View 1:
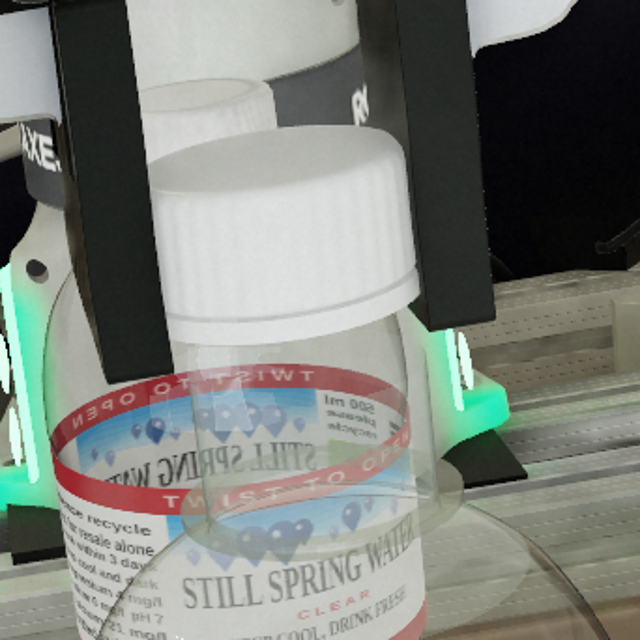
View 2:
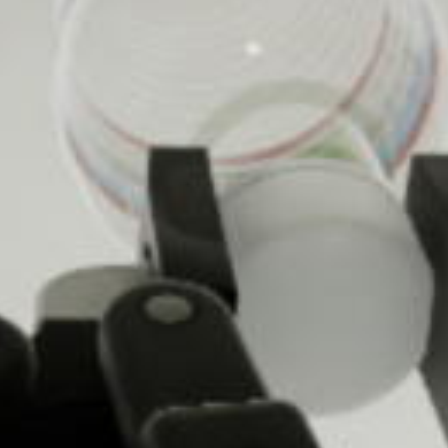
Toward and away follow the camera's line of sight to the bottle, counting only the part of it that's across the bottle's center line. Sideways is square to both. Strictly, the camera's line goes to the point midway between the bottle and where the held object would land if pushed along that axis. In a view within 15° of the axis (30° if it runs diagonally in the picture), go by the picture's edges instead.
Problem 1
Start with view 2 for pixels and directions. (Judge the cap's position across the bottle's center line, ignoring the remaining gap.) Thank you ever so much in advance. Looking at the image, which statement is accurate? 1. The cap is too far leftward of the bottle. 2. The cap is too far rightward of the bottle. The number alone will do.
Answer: 1

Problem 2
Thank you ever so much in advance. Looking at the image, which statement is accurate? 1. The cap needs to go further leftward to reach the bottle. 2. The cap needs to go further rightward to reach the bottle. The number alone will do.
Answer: 2
